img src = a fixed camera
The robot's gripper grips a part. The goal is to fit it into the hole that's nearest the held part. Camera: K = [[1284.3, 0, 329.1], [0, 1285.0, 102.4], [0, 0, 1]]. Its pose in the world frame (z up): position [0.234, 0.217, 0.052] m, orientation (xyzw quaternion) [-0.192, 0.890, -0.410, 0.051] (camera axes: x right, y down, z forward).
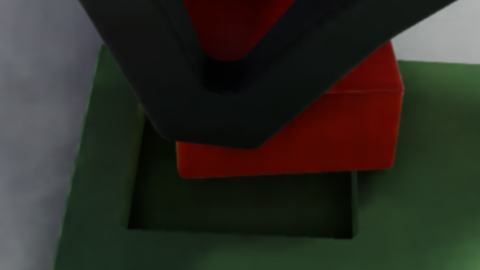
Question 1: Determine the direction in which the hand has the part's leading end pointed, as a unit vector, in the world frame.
[0.00, 0.00, -1.00]
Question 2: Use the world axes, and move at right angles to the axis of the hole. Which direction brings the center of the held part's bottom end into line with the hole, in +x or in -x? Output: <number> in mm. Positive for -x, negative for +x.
-1.7
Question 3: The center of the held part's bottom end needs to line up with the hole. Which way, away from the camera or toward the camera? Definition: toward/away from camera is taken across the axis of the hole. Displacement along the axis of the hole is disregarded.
toward
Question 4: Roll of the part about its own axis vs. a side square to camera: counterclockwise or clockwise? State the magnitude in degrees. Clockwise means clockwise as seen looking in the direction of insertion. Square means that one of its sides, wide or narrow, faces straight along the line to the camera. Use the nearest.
8° counterclockwise
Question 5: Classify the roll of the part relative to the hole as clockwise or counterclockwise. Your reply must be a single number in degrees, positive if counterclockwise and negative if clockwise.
8
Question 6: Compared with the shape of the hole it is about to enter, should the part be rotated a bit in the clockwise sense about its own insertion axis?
Yes
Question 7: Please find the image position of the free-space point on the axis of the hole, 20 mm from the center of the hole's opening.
(247, 48)
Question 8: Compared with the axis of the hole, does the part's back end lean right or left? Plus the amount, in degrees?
0°
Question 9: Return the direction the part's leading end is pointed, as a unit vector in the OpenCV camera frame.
[-0.06, 0.75, 0.66]
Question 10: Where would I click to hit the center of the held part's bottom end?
(276, 104)
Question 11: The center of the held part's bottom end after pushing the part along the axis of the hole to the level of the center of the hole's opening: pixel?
(275, 123)
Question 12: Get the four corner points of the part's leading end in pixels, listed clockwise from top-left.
(169, 43), (362, 36), (395, 171), (178, 181)
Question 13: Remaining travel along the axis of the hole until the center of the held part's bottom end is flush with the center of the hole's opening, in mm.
4.1 mm
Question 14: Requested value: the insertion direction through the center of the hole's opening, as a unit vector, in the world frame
[0.00, 0.00, -1.00]
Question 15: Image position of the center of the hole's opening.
(244, 151)
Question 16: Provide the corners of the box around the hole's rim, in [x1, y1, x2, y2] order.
[117, 73, 358, 239]
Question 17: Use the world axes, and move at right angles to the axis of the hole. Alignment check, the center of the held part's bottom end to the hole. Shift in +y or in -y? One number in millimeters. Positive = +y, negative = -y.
7.8
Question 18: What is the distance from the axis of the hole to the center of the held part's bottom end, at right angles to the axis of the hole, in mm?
8.0
